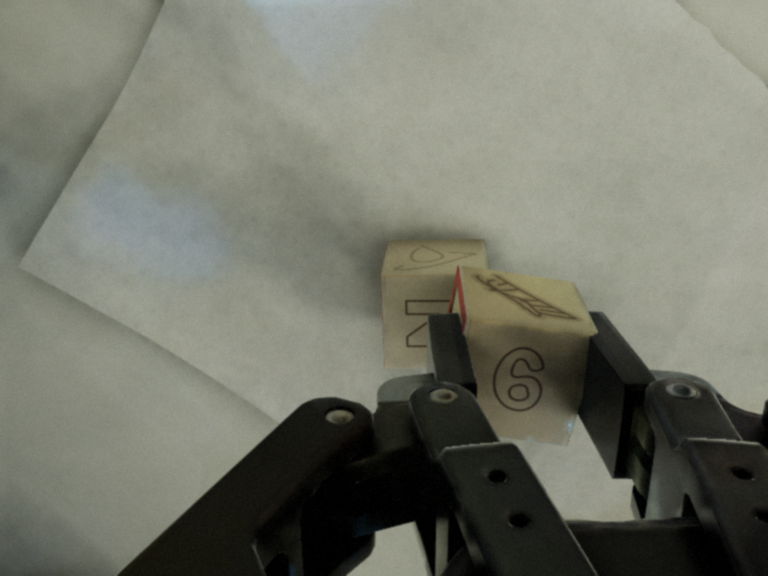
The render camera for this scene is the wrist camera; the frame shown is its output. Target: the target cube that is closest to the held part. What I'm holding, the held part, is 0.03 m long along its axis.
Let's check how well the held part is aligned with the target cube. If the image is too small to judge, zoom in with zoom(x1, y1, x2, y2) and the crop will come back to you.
zoom(290, 90, 680, 480)
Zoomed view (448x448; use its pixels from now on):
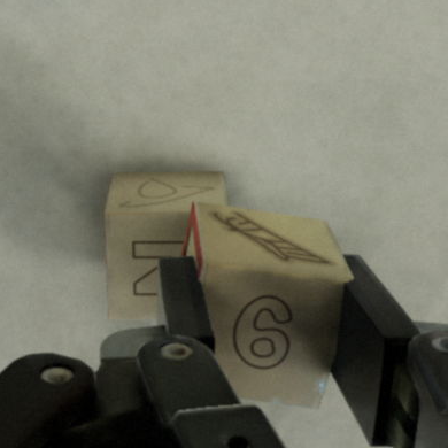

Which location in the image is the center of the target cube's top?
(167, 268)

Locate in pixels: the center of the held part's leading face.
(244, 268)

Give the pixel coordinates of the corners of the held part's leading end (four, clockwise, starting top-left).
(193, 199), (325, 219), (292, 332), (168, 314)

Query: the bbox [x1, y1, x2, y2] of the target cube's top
[103, 211, 230, 323]

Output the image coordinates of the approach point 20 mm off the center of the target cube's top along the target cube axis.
(166, 308)

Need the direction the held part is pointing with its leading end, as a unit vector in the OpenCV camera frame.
[0.04, -0.42, 0.91]

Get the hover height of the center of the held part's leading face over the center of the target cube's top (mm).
8.9 mm

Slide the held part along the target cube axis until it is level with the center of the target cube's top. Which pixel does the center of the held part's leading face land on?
(241, 251)

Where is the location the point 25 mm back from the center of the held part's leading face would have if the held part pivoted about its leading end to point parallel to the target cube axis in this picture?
(254, 323)

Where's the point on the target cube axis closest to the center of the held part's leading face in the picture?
(166, 285)

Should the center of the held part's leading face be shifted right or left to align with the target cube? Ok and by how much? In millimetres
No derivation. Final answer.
left, 18.0 mm

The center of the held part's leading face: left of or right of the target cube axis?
right

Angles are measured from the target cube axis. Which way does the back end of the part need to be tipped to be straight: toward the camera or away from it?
The back end needs to be tipped toward the camera.

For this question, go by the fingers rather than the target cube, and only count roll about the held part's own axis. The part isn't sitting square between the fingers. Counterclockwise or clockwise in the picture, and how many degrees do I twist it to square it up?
Counterclockwise, 9°

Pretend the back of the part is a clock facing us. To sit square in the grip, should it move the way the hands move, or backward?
It should move backward, 9°.

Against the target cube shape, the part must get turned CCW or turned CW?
CCW

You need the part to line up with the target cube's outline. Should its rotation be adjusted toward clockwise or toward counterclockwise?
It should be adjusted toward counterclockwise.

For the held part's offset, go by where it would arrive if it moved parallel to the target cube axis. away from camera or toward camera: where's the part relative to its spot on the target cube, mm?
toward camera, 3.2 mm
